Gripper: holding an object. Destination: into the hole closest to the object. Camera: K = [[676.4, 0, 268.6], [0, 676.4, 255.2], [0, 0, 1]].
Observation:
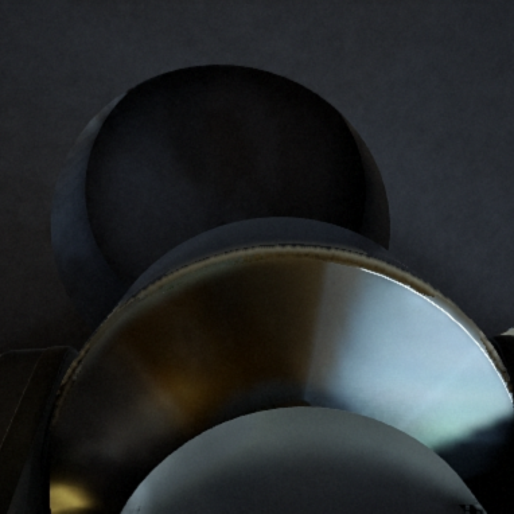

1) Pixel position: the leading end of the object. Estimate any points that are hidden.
(277, 395)

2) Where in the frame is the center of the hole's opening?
(221, 239)

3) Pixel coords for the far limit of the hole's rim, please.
(224, 387)

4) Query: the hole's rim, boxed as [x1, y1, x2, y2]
[51, 64, 389, 386]

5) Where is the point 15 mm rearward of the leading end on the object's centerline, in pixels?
(286, 465)

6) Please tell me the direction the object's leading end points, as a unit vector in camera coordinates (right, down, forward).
[-0.04, -0.16, 0.99]

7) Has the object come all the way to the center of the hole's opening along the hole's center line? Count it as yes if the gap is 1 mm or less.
no

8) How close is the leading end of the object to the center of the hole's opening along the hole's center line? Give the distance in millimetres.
11 mm

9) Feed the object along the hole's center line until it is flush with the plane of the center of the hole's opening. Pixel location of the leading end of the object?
(273, 342)

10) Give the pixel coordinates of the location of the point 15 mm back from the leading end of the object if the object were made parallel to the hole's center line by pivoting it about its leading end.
(285, 496)

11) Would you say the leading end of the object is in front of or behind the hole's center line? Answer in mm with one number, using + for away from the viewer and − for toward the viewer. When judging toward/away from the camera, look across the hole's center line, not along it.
13

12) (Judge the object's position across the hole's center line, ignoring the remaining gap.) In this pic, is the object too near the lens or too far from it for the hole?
Too far

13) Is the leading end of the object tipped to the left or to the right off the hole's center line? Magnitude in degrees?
0 deg

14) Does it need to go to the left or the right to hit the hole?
left

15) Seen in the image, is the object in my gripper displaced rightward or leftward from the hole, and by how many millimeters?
Rightward, 6 mm

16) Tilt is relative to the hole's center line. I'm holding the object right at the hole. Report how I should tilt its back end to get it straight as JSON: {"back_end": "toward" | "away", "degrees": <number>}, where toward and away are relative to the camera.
{"back_end": "away", "degrees": 10}
